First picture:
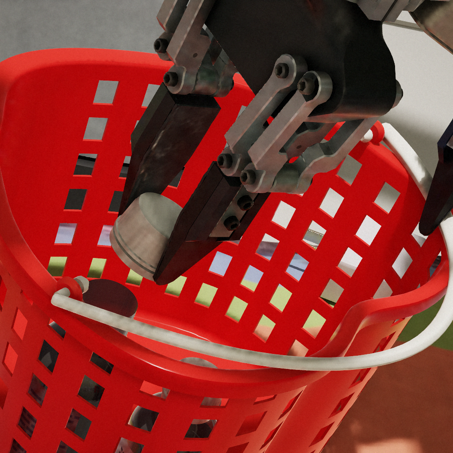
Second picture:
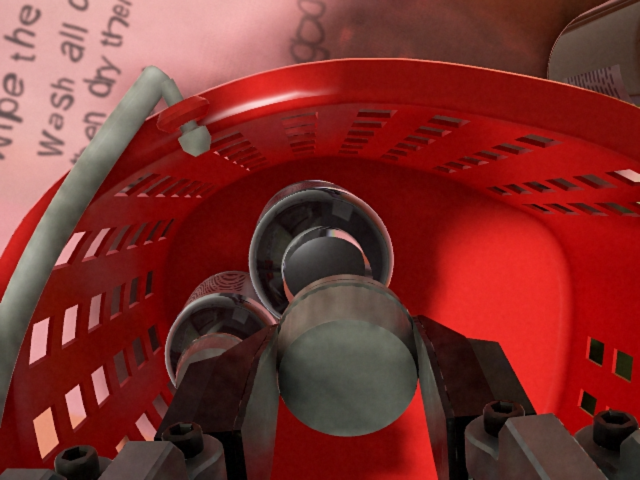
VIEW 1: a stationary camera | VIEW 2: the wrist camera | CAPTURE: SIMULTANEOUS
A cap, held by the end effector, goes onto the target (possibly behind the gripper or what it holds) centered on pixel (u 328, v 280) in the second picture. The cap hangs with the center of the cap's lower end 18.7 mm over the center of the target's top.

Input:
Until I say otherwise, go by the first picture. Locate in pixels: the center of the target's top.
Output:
[109, 298]
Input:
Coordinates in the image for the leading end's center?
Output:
[141, 254]
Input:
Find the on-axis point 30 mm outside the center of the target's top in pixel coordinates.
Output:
[133, 236]
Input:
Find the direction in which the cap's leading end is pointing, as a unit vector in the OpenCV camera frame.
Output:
[-0.58, 0.69, 0.43]
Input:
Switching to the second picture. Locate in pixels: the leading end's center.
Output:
[345, 331]
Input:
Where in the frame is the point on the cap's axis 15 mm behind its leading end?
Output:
[347, 369]
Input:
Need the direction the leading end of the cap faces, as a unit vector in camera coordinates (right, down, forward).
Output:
[0.01, -0.40, 0.92]
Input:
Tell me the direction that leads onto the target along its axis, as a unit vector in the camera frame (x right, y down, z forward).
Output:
[-0.05, -0.12, 0.99]
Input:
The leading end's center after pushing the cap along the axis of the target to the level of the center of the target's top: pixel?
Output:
[339, 313]
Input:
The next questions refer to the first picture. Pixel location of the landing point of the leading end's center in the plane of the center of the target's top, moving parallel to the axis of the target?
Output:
[126, 292]
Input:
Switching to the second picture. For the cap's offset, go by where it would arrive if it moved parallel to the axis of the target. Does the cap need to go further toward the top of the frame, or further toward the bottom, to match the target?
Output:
Further toward the top
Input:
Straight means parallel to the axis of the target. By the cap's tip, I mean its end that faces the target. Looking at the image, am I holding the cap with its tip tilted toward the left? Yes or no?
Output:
No
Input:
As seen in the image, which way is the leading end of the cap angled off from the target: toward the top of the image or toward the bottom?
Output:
top
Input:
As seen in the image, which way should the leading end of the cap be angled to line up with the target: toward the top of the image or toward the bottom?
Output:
bottom
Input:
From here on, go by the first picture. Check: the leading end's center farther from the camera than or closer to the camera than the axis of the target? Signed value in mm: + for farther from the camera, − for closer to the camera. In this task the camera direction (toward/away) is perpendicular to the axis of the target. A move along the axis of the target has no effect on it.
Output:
7.0
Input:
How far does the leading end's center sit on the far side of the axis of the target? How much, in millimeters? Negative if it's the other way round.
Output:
7.0
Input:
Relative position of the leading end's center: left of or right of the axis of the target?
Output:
Right
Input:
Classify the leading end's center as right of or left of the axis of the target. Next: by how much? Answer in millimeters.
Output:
Right, 5.0 mm
